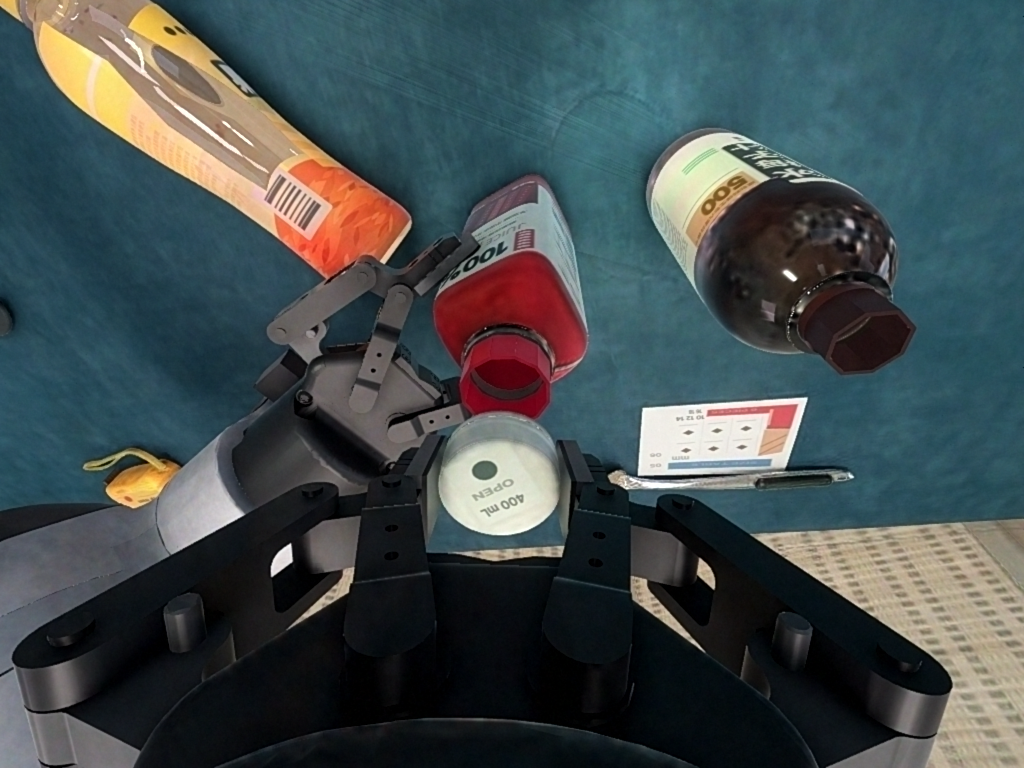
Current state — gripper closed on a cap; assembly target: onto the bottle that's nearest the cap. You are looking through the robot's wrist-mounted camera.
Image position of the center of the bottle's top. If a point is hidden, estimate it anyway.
(505, 393)

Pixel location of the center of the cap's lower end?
(500, 458)

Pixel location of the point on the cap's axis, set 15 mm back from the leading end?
(499, 485)

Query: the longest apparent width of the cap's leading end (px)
111 px

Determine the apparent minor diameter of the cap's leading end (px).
91 px

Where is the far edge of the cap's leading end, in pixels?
(497, 502)

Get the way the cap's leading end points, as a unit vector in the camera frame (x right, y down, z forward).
[0.01, -0.44, 0.90]

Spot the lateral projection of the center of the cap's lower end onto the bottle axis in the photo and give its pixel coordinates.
(501, 429)

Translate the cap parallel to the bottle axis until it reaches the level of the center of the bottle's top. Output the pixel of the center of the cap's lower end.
(504, 421)

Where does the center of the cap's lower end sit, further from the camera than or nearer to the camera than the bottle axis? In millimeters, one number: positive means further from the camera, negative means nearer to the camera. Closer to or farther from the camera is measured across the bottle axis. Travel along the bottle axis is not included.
+15

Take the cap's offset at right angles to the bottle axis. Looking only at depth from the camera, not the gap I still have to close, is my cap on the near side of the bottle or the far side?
It's on the far side.

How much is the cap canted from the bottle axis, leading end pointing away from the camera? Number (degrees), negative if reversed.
+12
